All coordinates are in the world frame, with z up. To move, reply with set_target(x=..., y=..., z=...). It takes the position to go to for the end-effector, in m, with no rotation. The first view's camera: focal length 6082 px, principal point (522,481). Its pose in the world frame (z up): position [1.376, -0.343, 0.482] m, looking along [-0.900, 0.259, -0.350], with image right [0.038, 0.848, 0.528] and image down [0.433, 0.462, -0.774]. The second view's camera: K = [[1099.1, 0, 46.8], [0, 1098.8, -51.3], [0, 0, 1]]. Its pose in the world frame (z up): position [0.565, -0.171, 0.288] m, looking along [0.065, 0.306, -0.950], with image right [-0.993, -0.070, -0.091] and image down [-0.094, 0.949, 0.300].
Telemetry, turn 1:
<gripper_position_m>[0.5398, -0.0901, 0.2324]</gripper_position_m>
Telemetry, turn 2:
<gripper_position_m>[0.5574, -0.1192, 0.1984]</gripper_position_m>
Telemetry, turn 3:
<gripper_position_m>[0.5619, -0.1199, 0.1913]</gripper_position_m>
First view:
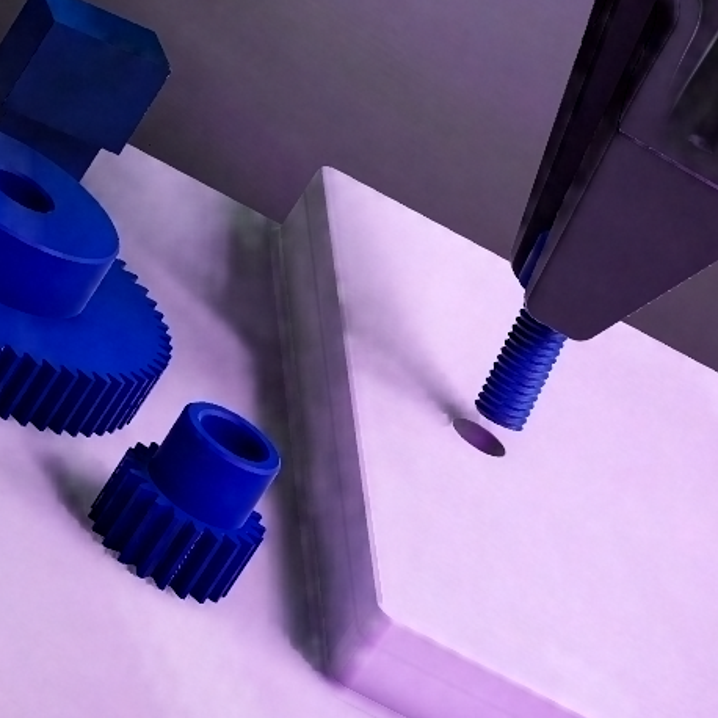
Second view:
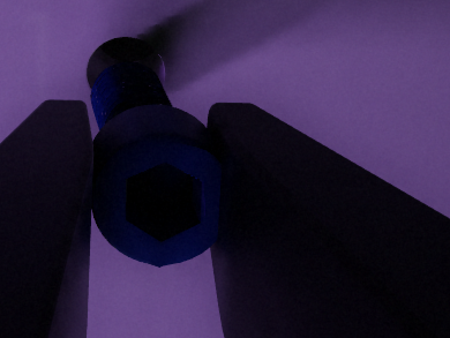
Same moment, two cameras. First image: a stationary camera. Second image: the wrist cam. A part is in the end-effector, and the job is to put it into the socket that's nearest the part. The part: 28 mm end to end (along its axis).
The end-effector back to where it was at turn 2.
set_target(x=0.5574, y=-0.1192, z=0.1984)
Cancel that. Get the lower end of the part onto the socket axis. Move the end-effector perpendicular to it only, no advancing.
set_target(x=0.5622, y=-0.1206, z=0.1913)
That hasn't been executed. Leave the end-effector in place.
set_target(x=0.5619, y=-0.1199, z=0.1913)
